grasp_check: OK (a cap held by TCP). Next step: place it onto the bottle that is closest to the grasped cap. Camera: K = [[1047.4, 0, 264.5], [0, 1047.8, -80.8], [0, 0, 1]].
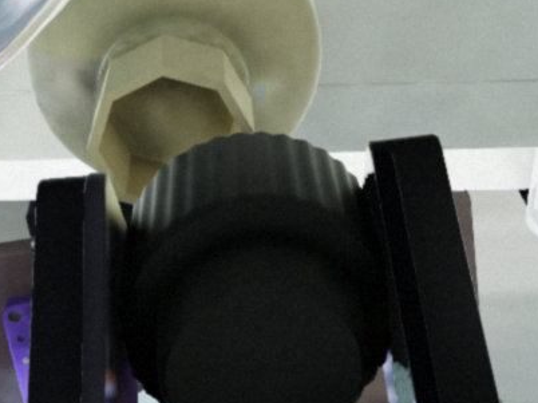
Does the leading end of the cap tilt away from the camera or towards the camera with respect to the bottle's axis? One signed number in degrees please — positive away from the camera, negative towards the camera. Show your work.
If it were straight, the cap would be seen about 34° from end-on
It's seen about 33° from end-on
Its rear end leans 34 - 33 = 1° towards the camera, so its leading end points away from the camera
So: 1
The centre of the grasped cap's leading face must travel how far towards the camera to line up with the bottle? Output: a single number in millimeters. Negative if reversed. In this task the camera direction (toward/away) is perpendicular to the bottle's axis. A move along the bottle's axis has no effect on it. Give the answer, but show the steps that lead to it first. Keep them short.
Leading end at (252, 244), bottle at (170, 142)
Gap along the axis ≈ 26.6 mm
Pushed straight on, it lands at (242, 125)
Its miss has a component of 15.4 px towards the camera
Scale that way ≈ 6.79 px/mm
Offset = 15.4 / 6.79 = 2.3 mm
So: -2.3
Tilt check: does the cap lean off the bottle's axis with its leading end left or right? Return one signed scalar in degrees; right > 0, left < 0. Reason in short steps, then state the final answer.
Leading end at (252, 244)
20 mm back along its center line: (262, 370)
If it were straight, that would be at (262, 376)
The difference has a component of 0.3 px right
At about 11.17 px/mm, that's 0.3 / 11.17 = 0.0 mm
Its rear end leans asin(0.0 / 20) = 0° that way
So: 0
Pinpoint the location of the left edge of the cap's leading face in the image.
(124, 248)
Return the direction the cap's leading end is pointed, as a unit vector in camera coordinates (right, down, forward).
[-0.06, -0.26, 0.96]
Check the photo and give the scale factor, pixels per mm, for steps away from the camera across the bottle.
6.8
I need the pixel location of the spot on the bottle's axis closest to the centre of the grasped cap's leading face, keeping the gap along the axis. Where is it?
(163, 265)
